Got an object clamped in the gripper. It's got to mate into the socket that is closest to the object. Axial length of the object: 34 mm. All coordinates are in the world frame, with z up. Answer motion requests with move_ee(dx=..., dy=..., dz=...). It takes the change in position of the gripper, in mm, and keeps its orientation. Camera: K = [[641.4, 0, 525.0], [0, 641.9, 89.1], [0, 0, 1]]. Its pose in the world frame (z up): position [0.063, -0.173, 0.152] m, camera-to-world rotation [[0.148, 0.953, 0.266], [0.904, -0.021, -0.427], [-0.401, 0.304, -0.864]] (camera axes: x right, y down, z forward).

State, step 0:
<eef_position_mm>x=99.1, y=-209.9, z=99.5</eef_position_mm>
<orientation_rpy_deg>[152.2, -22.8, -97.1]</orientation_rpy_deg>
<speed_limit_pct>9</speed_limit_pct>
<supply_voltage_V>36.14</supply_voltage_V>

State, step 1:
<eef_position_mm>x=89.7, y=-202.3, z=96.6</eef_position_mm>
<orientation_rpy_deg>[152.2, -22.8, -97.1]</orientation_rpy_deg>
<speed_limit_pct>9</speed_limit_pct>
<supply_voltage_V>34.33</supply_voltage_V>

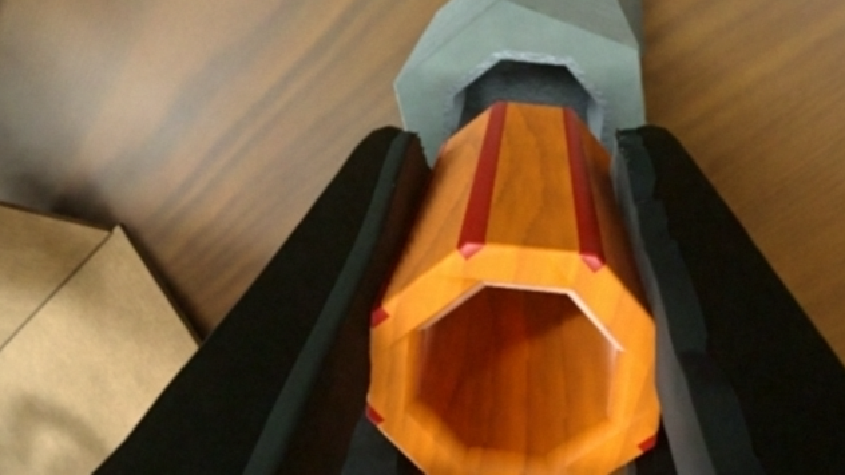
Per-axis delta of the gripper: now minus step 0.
x=-9.4, y=7.6, z=-2.9
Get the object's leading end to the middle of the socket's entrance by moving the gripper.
move_ee(dx=-0.1, dy=-8.1, dz=-18.3)
